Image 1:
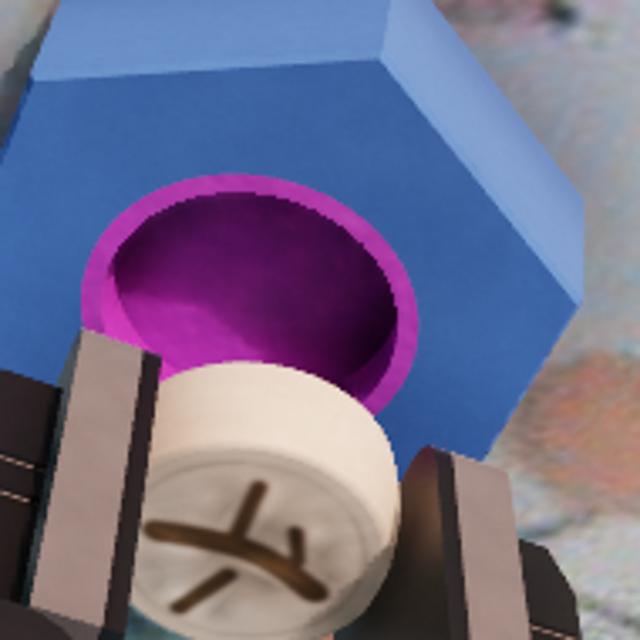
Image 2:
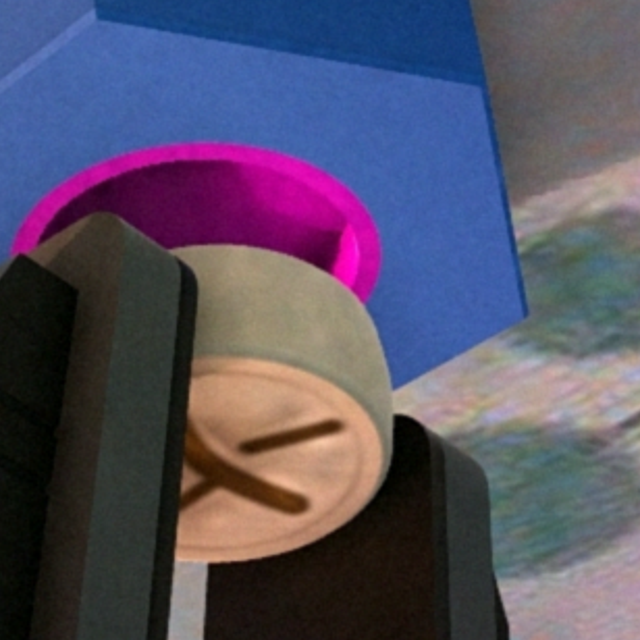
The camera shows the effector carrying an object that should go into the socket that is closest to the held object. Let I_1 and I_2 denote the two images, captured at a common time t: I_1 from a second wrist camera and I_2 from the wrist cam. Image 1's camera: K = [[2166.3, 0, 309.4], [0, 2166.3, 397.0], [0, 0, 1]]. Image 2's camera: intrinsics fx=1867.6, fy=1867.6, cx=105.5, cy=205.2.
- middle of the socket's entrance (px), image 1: [248, 319]
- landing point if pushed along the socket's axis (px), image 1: [270, 375]
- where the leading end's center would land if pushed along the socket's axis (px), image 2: [202, 219]
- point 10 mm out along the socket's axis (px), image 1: [233, 388]
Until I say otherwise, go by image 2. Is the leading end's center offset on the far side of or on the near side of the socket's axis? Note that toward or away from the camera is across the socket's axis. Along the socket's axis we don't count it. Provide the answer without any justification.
near side
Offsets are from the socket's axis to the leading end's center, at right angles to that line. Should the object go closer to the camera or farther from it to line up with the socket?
Farther
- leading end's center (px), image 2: [212, 355]
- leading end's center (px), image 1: [252, 468]
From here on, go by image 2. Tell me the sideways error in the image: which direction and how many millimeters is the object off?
Right, 0.9 mm
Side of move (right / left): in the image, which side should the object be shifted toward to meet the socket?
Left
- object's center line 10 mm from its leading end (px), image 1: [242, 551]
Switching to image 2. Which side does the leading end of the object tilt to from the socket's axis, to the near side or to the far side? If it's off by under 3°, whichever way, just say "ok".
far side
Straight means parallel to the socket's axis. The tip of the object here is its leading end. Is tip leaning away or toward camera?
away
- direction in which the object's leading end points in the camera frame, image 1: [0.06, -0.65, 0.75]
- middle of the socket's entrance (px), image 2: [194, 270]
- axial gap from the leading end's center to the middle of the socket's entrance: 13.2 mm
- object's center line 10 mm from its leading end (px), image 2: [217, 464]
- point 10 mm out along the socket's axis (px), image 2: [201, 370]
